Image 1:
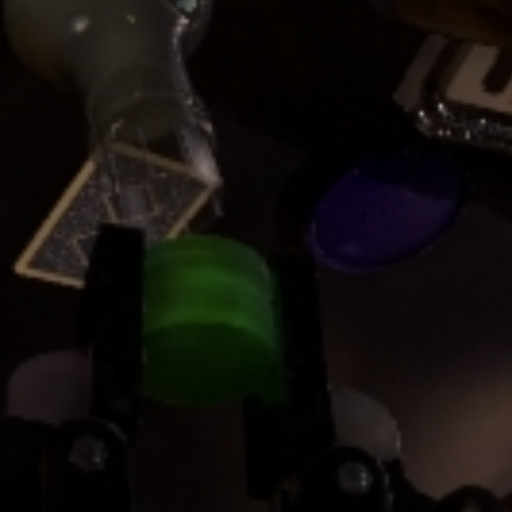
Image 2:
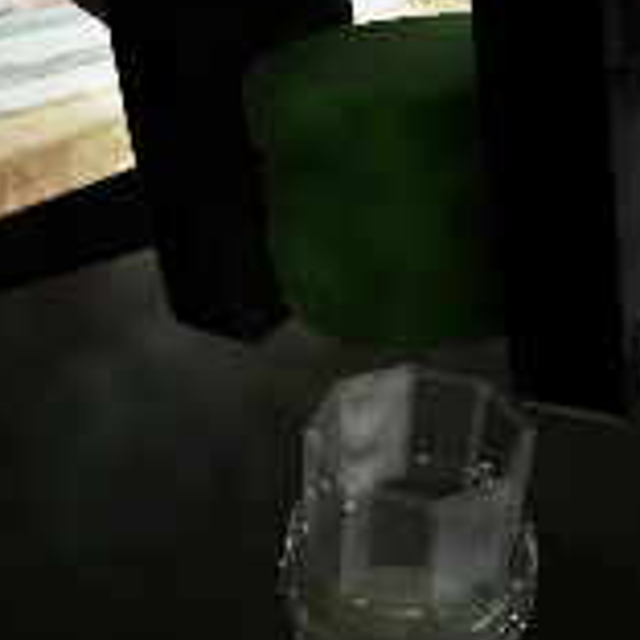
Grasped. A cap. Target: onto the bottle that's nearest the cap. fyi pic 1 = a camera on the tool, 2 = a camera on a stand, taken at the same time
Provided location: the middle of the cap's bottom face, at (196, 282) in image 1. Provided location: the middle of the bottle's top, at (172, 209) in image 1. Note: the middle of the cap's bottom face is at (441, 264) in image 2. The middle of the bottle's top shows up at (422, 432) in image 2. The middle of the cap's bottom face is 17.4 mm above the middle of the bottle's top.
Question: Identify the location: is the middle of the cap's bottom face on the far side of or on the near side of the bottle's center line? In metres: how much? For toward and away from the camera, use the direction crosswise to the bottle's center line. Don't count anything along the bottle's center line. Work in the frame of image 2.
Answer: 0.000 m
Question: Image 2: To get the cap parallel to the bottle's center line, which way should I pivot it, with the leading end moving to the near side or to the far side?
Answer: far side
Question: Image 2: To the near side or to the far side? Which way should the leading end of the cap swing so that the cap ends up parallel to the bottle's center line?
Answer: far side
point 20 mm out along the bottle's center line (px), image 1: (198, 293)
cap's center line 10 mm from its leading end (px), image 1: (198, 330)
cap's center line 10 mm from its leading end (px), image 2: (426, 145)
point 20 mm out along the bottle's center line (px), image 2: (442, 233)
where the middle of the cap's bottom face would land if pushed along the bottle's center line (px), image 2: (424, 433)
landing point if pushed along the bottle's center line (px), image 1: (173, 209)
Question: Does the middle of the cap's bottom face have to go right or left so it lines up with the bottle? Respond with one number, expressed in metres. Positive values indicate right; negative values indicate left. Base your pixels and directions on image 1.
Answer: 0.000
